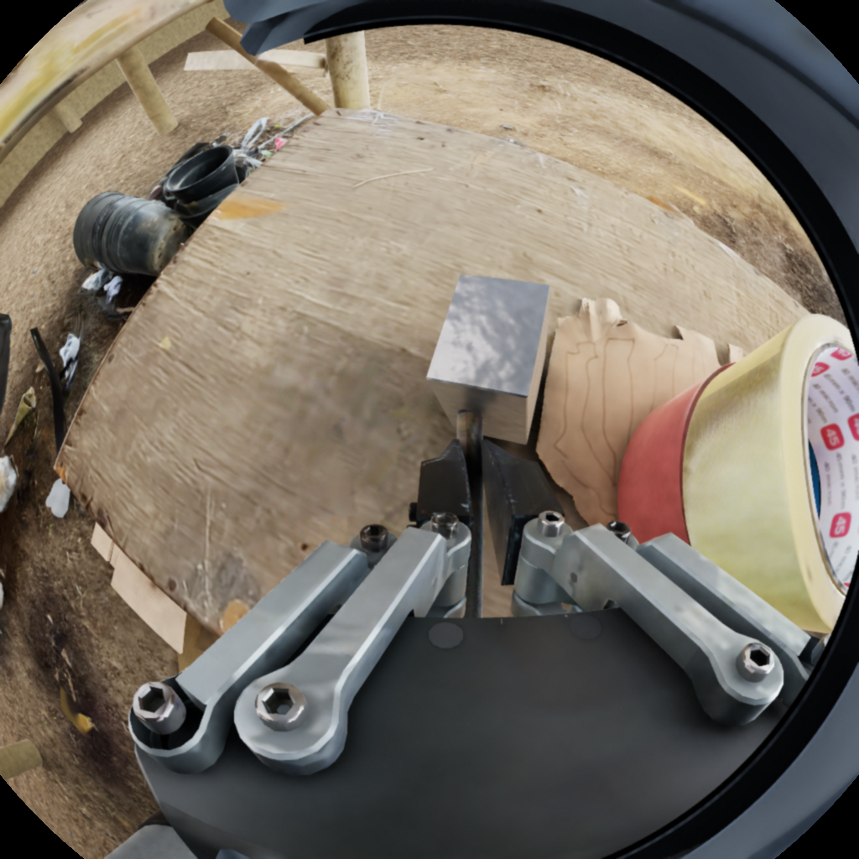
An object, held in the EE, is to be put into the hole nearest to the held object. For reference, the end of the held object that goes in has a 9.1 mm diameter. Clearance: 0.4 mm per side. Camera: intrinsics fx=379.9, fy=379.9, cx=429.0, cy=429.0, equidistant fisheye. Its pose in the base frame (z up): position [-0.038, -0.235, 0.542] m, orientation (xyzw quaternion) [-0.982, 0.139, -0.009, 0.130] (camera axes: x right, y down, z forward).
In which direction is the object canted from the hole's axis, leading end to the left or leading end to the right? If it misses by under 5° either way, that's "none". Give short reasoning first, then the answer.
Leading end at (469, 412)
50 mm back along its center line: (469, 554)
If it were straight, that would be at (430, 548)
The difference has a component of 39.3 px to the right
At about 2.95 px/mm, that's 39.3 / 2.95 = 13.3 mm
Its rear end leans asin(13.3 / 50) = 15° that way, so its leading end points to the left
So: left
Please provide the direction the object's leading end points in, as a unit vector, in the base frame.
[0.29, 0.96, 0.00]
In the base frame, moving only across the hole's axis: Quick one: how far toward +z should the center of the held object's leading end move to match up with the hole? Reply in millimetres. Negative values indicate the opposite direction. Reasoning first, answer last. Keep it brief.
Move to the right ≈ 0.4 mm, along [0.84, -0.54, 0.00]
Move further from the camera ≈ 5.1 mm, along [0.00, 0.00, -1.00]
z: 0.4 × 0.0 + 5.1 × -1.0 = -5.1 mm
So: -5.1
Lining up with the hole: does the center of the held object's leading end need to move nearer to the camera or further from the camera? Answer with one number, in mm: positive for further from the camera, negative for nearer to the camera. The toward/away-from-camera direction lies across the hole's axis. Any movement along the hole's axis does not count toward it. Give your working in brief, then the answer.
Leading end at (469, 412), hole at (470, 415)
Gap along the axis ≈ 0.8 mm
Pushed straight in, it lands at (470, 410)
Its miss has a component of 4.3 px nearer to the camera
Scale that way ≈ 0.85 px/mm
Offset = 4.3 / 0.85 = 5.1 mm
So: 5.1
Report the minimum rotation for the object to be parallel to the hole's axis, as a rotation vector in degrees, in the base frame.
[0, 0, -15]
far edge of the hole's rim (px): (468, 418)
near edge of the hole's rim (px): (471, 410)
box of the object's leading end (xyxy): [457, 408, 481, 416]
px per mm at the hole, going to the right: 2.7
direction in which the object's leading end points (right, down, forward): [0.02, -0.97, 0.26]
